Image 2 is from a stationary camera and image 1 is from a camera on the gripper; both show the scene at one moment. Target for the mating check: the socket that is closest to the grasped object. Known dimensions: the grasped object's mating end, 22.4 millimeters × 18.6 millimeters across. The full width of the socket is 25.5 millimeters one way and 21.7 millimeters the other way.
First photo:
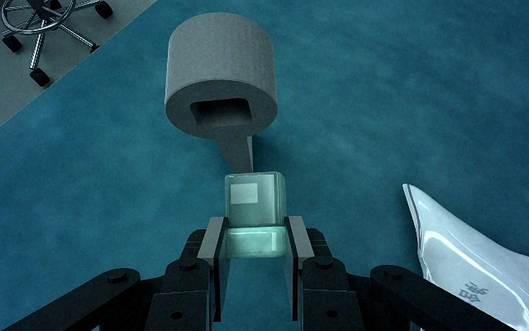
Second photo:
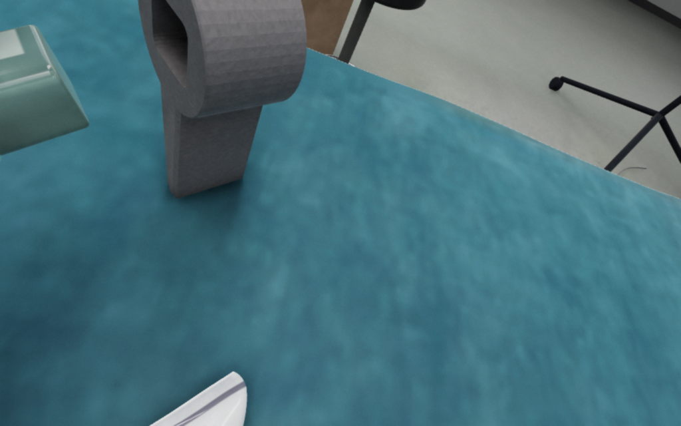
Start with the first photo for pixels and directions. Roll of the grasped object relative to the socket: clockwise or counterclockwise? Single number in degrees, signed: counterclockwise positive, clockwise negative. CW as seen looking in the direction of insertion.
5.2
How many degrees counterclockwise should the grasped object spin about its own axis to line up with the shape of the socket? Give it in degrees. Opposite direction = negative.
-5.2
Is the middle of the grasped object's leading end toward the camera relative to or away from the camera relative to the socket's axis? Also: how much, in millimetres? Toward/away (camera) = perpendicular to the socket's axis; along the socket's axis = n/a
3.0 mm toward
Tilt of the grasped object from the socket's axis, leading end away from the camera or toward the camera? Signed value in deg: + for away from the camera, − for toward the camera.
-14.3
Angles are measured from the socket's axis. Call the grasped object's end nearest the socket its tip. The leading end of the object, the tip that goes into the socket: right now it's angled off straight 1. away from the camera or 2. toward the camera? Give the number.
2
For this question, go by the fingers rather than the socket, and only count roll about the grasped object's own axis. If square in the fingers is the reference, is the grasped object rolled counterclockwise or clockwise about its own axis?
counterclockwise
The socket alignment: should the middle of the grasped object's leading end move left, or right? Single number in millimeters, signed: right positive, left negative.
-13.7
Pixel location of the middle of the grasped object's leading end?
(255, 176)
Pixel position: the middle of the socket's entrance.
(222, 113)
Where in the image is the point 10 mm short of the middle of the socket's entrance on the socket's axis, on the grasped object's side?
(222, 133)
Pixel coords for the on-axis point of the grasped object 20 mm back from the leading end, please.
(257, 225)
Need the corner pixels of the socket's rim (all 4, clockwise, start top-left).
(187, 102), (247, 97), (253, 123), (199, 128)
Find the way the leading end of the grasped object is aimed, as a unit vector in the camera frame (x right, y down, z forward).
[-0.04, -0.98, 0.19]
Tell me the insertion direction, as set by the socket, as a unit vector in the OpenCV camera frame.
[-0.05, -0.90, 0.42]
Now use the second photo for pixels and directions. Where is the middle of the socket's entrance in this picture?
(169, 38)
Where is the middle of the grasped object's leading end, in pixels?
(64, 76)
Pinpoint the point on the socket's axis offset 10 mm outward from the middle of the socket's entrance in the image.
(135, 40)
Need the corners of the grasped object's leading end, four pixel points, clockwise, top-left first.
(32, 17), (71, 81), (94, 131), (55, 70)
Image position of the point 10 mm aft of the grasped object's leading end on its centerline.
(19, 89)
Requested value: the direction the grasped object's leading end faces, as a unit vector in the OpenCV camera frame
[0.83, -0.43, 0.36]
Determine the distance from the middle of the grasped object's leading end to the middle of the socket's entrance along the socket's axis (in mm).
32.0
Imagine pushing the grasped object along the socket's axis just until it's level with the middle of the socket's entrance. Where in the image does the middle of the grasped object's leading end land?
(189, 63)
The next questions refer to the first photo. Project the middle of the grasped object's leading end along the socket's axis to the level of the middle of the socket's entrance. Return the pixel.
(252, 109)
